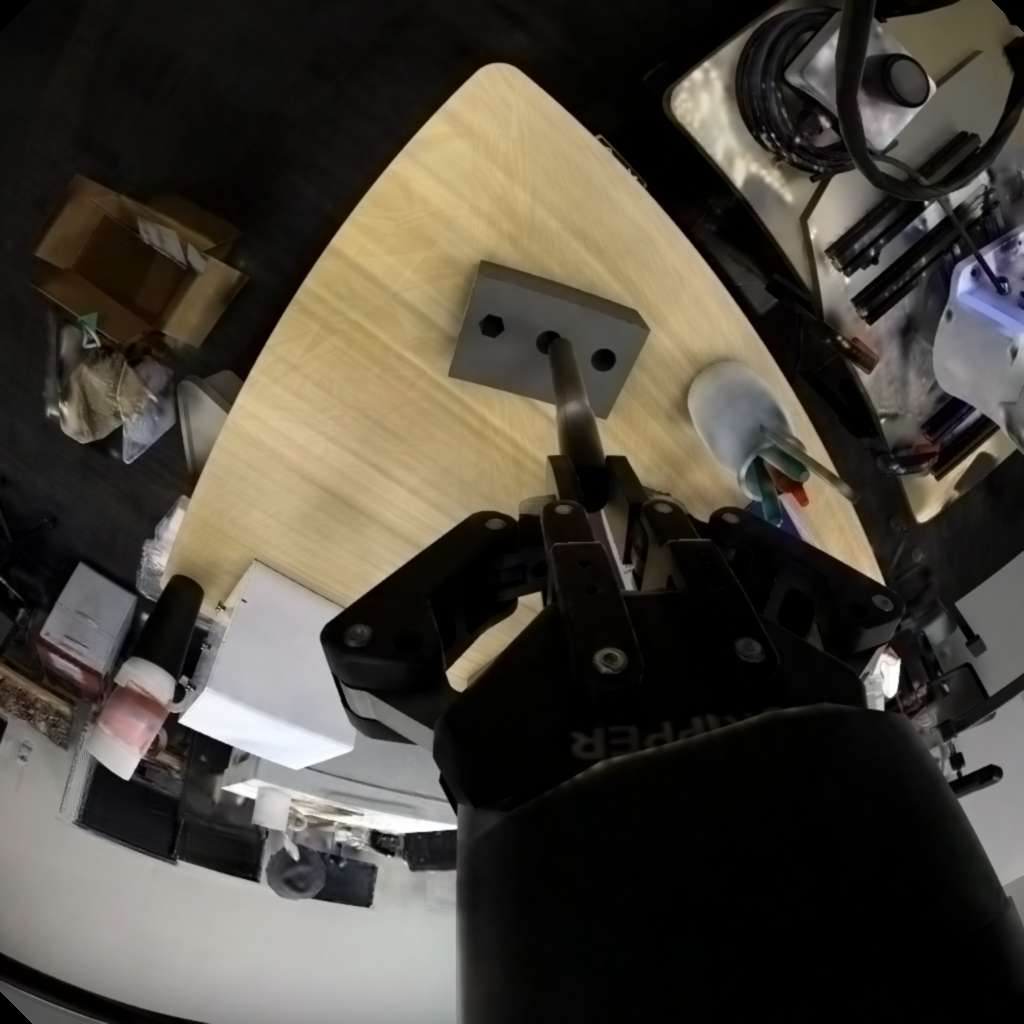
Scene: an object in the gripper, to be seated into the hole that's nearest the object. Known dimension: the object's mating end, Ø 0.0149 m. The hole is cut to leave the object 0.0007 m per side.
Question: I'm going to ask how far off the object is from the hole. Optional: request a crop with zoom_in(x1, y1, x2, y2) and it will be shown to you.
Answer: zoom_in(500, 290, 610, 400)
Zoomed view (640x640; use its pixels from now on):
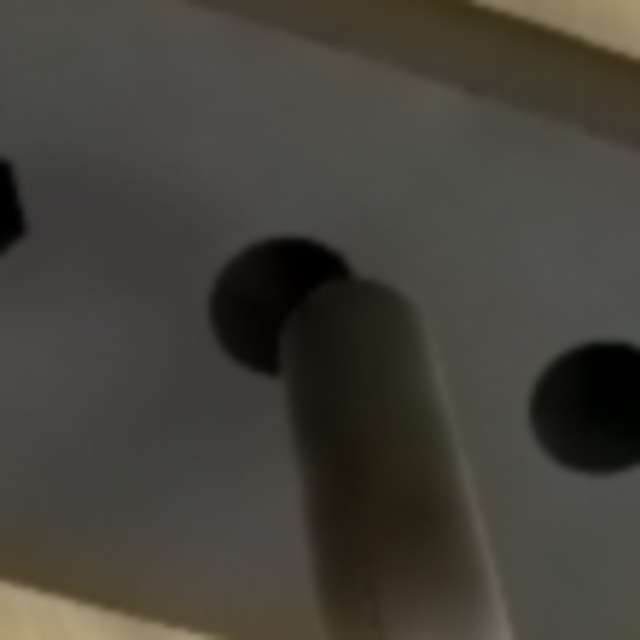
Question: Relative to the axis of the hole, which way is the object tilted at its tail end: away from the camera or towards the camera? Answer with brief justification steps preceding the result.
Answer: If it were straight, the object would be seen about 24° from end-on
It's seen about 22° from end-on
Its tail end leans 24 - 22 = 2° towards the camera, so its leading end points away from the camera
Answer: towards
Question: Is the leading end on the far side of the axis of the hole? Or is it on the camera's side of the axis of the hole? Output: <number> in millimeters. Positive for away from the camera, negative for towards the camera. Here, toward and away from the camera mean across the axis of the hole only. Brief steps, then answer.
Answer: Leading end at [354, 346], hole at [286, 308]
Gap along the axis ≈ 22.9 mm
Pushed straight in, it lands at [332, 260]
Its miss has a component of 36.9 px towards the camera
Scale that way ≈ 8.58 px/mm
Offset = 36.9 / 8.58 = 4.3 mm
Answer: -4.3
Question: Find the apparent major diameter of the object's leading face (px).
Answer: 153 px
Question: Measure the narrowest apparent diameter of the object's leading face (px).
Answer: 139 px
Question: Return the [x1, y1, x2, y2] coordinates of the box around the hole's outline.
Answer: [208, 237, 364, 377]
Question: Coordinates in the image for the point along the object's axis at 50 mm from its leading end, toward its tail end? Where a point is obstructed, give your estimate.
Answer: [399, 567]
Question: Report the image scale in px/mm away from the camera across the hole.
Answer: 8.5
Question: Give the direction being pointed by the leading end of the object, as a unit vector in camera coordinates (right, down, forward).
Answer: [0.01, -0.65, 0.76]
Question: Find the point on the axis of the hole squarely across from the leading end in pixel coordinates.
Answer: [304, 396]
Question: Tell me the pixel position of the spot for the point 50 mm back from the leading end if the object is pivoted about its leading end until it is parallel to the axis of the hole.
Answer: [413, 586]
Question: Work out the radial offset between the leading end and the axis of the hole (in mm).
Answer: 7.3 mm
